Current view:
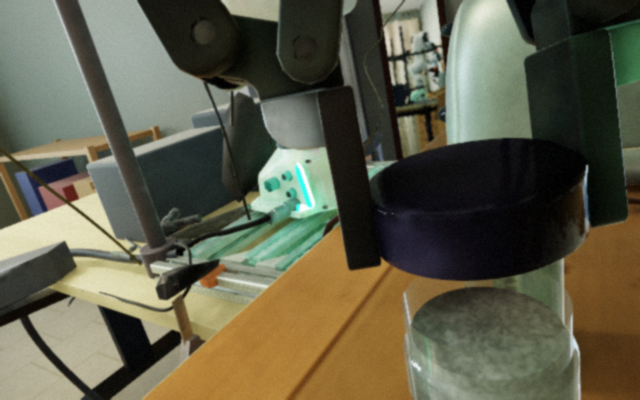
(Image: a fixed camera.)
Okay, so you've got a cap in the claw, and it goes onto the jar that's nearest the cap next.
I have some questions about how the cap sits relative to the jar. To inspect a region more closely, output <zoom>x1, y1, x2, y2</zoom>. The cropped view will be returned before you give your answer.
<zoom>300, 60, 640, 400</zoom>
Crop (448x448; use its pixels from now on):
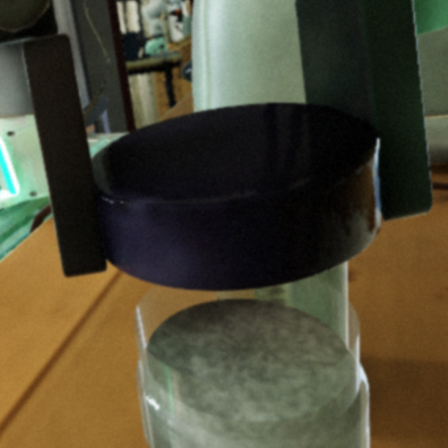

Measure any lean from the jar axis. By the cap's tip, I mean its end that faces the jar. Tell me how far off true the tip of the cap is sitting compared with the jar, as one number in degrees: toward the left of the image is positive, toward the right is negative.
-3°

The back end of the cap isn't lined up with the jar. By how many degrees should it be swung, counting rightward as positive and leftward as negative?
+3°

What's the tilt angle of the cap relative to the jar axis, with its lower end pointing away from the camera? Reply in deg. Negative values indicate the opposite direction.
2

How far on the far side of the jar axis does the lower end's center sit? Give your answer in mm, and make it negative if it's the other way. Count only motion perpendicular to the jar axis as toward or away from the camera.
-4.5
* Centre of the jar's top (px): [242, 350]
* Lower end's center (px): [227, 217]
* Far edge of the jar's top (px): [237, 298]
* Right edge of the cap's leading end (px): [379, 202]
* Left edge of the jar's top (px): [145, 349]
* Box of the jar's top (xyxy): [146, 298, 352, 421]
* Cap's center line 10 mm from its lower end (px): [219, 162]
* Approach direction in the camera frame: [0.20, 0.93, 0.32]
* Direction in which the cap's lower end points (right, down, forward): [0.25, 0.91, 0.34]
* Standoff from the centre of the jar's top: 30.6 mm
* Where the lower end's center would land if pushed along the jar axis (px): [241, 365]
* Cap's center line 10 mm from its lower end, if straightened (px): [222, 161]
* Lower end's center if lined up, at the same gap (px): [229, 206]
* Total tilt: 3°
